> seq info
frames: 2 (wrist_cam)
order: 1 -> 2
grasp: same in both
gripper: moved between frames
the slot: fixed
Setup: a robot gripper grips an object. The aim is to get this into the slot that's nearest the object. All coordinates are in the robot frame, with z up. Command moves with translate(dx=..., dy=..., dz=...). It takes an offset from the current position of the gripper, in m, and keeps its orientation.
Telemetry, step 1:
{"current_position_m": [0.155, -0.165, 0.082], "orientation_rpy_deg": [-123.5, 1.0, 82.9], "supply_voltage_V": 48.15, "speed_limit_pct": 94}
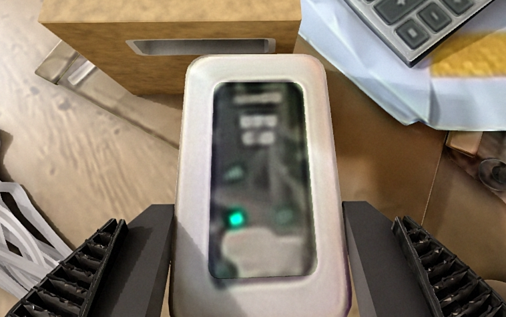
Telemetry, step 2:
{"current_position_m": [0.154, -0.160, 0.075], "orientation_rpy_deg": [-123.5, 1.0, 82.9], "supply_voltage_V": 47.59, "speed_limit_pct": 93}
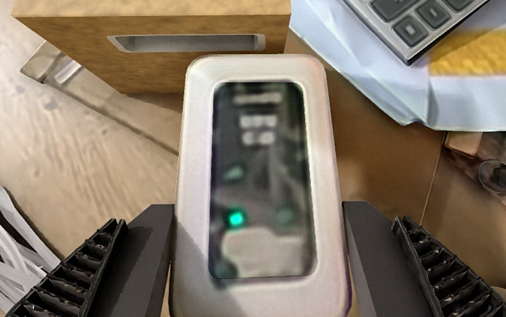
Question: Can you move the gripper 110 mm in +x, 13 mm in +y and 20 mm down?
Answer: translate(dx=0.110, dy=0.013, dz=-0.020)
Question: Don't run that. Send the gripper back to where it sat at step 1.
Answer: translate(dx=0.001, dy=-0.005, dz=0.007)
